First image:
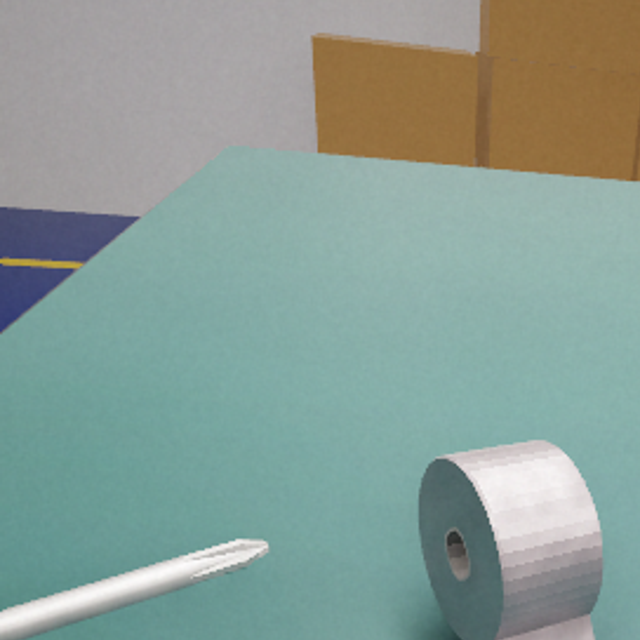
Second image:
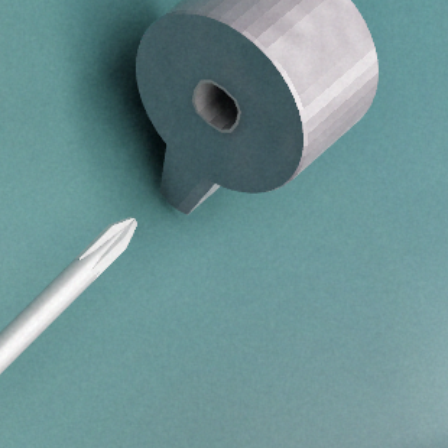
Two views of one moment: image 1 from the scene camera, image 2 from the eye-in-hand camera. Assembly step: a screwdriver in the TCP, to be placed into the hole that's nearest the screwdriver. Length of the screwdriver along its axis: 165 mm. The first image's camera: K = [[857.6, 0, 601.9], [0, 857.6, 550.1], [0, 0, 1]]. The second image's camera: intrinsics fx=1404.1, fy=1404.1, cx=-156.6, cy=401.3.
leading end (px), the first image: [267, 546]
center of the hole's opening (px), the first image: [457, 554]
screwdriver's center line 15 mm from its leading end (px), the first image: [155, 581]
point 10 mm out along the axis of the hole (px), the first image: [400, 567]
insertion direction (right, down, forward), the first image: [0.83, -0.21, 0.52]
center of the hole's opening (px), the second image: [216, 106]
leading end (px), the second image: [133, 220]
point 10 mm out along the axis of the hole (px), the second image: [175, 140]
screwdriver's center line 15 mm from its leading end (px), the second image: [65, 288]
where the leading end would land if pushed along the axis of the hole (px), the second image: [264, 108]
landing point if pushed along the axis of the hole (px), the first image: [462, 507]
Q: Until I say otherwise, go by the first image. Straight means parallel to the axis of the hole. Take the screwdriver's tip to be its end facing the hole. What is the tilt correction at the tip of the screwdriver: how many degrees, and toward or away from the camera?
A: 3° toward the camera
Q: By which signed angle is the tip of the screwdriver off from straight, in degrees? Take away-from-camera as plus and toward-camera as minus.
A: +3°
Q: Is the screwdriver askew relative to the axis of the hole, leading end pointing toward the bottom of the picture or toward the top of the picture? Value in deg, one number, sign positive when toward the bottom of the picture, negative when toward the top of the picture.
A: -6
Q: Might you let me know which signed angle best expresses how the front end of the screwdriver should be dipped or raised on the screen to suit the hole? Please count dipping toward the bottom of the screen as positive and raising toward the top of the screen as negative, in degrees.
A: +6°
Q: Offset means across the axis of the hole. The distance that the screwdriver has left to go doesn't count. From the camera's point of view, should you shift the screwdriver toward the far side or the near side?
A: The far side
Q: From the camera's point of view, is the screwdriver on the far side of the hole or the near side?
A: The near side
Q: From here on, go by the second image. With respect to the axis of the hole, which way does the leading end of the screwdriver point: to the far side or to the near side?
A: near side
